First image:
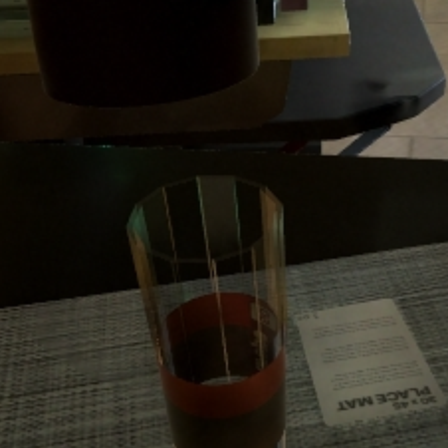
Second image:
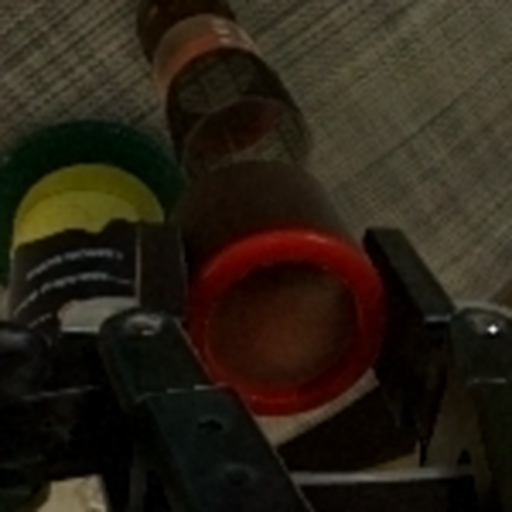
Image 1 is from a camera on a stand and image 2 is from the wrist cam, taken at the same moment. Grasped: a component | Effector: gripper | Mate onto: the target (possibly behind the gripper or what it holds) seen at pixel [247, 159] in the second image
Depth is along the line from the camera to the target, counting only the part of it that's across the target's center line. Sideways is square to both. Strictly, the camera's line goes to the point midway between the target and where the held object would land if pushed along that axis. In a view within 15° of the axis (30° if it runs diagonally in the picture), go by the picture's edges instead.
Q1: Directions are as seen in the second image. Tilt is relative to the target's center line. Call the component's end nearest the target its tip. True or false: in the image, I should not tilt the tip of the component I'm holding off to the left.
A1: False
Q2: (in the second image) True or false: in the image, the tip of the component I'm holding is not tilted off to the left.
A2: True
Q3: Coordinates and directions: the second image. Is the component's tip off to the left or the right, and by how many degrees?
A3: The right, 2°
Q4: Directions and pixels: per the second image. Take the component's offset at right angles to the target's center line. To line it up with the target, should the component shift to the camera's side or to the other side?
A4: the camera's side
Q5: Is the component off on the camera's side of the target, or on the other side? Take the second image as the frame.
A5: the other side
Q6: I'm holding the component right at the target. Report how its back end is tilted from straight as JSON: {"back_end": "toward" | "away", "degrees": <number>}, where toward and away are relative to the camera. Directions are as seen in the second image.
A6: {"back_end": "toward", "degrees": 8}
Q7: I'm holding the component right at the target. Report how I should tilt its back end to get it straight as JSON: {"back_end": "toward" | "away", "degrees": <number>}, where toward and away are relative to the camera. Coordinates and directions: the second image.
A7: {"back_end": "away", "degrees": 8}
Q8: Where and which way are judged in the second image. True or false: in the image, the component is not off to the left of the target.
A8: False
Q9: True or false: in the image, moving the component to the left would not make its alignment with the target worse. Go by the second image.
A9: False
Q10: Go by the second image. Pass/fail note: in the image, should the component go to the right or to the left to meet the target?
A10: To the right
